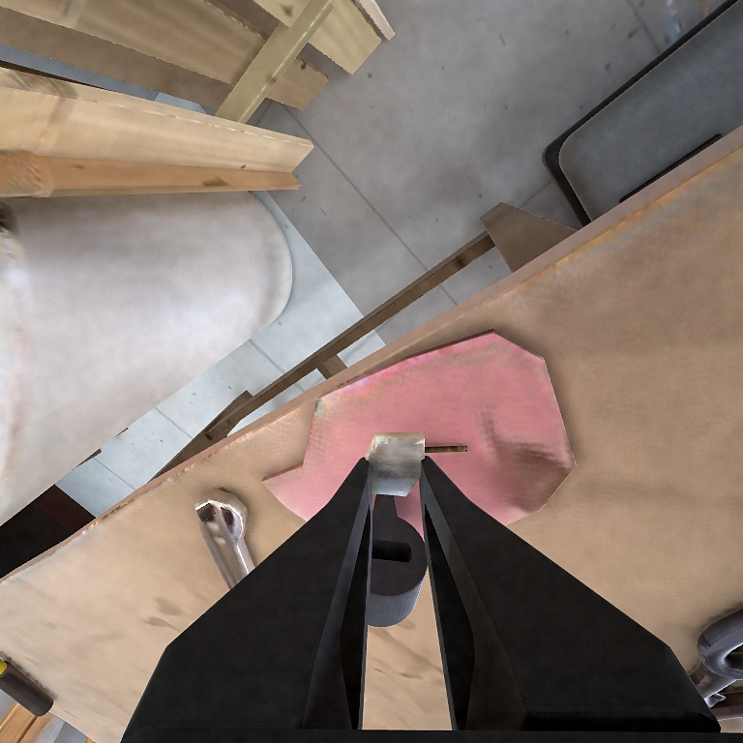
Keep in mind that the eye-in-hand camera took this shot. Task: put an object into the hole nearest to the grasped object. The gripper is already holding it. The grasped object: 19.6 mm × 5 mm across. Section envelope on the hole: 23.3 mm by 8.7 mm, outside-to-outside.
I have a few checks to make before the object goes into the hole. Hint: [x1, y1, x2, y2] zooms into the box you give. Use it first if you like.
[220, 390, 520, 690]
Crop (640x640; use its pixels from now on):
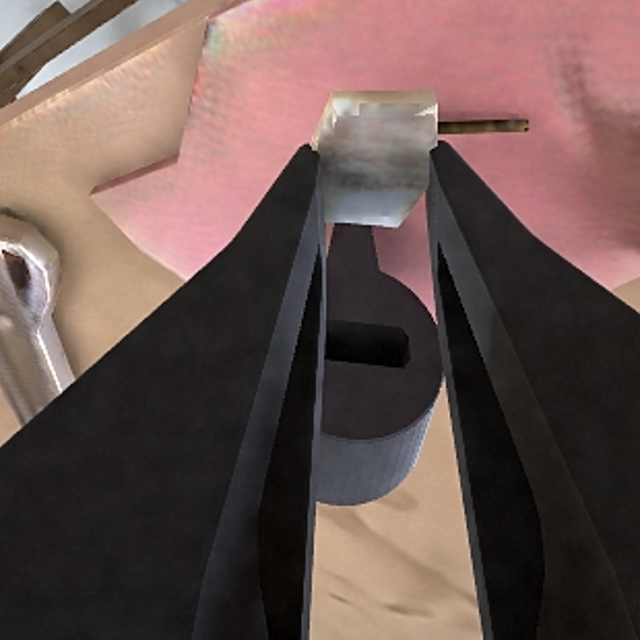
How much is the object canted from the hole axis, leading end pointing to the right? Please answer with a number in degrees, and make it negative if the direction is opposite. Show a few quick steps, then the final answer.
Leading end at (359, 215)
20 mm back along its center line: (381, 127)
If it were straight, that would be at (377, 120)
The difference has a component of 4.8 px to the right
At about 6.91 px/mm, that's 4.8 / 6.91 = 0.7 mm
Its back end leans asin(0.7 / 20) = 2° that way, so its leading end points to the left
=> -2
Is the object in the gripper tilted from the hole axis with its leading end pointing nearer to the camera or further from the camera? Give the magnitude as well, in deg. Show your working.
Leading end at (359, 215)
20 mm back along its center line: (381, 127)
If it were straight, that would be at (377, 120)
The difference has a component of 5.7 px nearer to the camera
At about 4.58 px/mm, that's 5.7 / 4.58 = 1.2 mm
Its back end leans asin(1.2 / 20) = 3° that way, so its leading end points further from the camera
=> 3° further
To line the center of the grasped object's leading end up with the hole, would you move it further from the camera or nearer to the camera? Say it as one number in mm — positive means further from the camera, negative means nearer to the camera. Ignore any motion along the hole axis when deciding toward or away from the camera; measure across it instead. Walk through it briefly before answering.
Leading end at (359, 215), hole at (351, 341)
Gap along the axis ≈ 44.3 mm
Pushed straight in, it lands at (327, 378)
Its miss has a component of 42.3 px nearer to the camera
Scale that way ≈ 4.88 px/mm
Offset = 42.3 / 4.88 = 8.7 mm
=> 8.7
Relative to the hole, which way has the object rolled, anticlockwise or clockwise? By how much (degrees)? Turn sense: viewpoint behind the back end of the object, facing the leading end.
4° anticlockwise
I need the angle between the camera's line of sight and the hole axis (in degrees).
34
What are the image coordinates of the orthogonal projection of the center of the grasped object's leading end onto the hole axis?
(385, 181)
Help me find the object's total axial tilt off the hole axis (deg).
4
